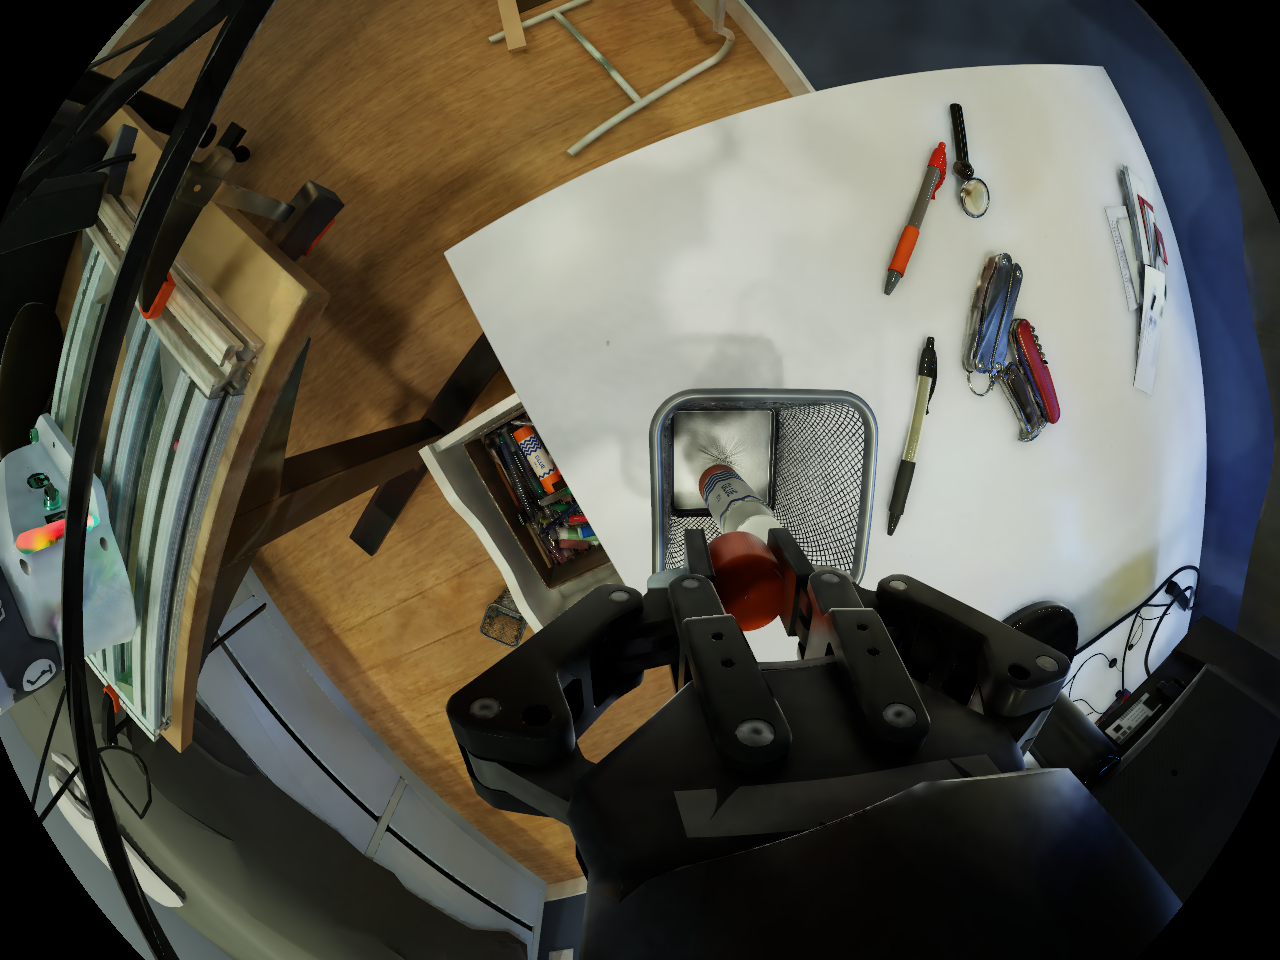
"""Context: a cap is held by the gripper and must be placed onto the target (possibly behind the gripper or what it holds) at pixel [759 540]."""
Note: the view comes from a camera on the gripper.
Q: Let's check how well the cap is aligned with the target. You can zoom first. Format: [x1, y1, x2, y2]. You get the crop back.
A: [610, 430, 810, 630]
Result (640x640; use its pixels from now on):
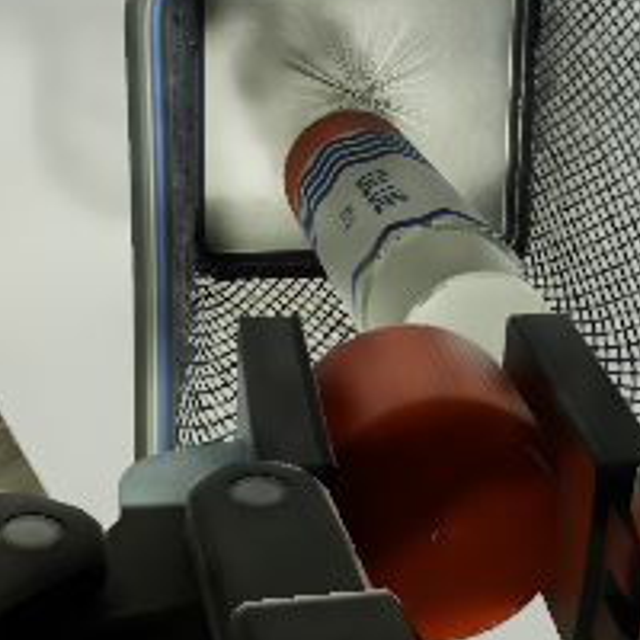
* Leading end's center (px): (402, 438)
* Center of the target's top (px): (477, 352)
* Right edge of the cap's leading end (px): (520, 436)
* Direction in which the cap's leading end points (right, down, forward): [0.03, -0.20, 0.98]
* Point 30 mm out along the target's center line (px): (540, 440)
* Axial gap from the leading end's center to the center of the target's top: 38.0 mm
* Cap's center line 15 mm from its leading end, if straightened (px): (432, 497)
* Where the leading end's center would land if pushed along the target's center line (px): (343, 323)
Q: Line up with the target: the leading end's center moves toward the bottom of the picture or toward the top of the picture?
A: Down
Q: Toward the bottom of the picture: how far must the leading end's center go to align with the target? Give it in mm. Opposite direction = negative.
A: 4.7
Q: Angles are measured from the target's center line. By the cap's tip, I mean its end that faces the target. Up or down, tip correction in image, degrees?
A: Up 2°
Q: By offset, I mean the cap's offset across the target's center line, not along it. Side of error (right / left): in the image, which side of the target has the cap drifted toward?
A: Left
